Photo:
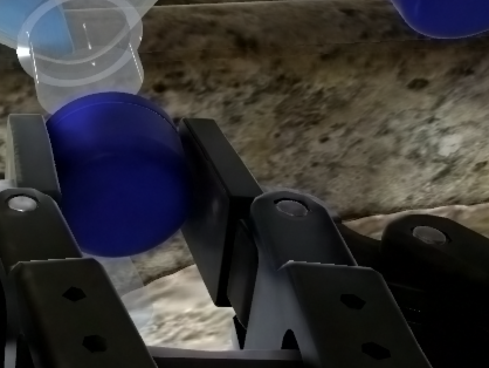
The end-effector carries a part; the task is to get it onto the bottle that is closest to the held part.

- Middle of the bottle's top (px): [89, 85]
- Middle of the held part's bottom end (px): [106, 151]
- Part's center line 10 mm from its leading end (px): [112, 180]
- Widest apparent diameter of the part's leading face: 146 px
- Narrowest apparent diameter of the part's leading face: 115 px
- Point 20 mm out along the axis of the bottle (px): [107, 154]
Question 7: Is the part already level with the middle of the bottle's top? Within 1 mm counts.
No
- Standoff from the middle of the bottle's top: 19.3 mm
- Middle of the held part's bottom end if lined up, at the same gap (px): [107, 151]
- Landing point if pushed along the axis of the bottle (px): [89, 84]
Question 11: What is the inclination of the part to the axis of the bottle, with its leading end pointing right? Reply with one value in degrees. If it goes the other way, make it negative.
+1
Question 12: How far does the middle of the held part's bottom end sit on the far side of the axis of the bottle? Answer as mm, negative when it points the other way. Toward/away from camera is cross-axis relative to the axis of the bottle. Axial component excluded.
-0.1
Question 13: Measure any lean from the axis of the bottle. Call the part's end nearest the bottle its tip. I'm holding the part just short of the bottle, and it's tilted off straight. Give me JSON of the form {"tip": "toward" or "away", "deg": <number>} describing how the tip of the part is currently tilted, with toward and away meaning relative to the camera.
{"tip": "away", "deg": 18}
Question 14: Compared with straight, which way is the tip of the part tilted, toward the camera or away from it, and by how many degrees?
Away from the camera, 18°
